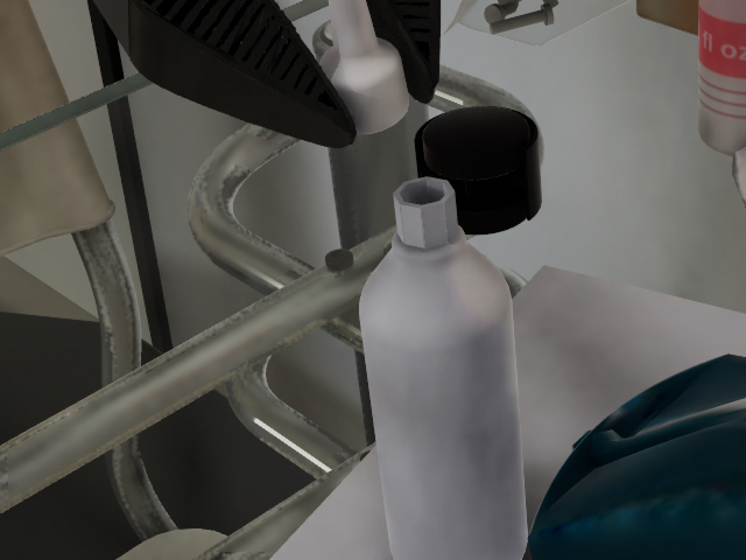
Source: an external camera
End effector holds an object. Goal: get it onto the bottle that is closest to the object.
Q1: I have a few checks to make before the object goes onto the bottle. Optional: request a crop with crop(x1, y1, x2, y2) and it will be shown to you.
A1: crop(210, 0, 550, 340)
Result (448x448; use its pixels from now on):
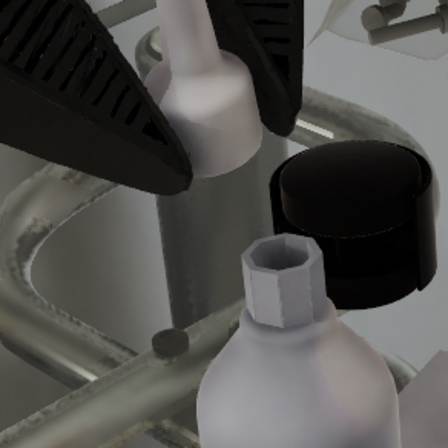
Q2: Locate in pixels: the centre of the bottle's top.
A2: x=281, y=253
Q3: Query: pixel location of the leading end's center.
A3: x=208, y=145
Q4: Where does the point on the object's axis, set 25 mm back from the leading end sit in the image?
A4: x=185, y=25
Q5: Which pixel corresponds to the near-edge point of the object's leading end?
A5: x=212, y=180
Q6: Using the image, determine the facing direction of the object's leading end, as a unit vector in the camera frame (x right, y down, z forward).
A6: [0.15, 0.72, 0.68]
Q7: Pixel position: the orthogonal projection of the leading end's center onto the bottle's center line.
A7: x=269, y=131
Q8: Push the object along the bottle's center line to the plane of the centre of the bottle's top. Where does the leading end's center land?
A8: x=223, y=268
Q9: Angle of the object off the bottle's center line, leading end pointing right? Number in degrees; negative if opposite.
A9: 3
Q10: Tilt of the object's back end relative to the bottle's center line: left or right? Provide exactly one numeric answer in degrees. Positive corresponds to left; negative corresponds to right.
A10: 3
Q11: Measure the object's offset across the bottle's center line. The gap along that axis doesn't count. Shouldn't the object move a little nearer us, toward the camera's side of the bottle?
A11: No
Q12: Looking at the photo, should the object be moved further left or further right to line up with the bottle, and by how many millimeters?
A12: Further right, 10.8 mm
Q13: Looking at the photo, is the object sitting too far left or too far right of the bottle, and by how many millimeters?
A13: Too far left, 10.8 mm
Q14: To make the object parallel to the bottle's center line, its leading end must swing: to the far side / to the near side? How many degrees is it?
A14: near side, 10 degrees
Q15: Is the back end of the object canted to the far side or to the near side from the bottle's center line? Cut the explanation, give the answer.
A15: near side
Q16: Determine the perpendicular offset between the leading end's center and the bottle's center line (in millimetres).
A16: 11.2 mm
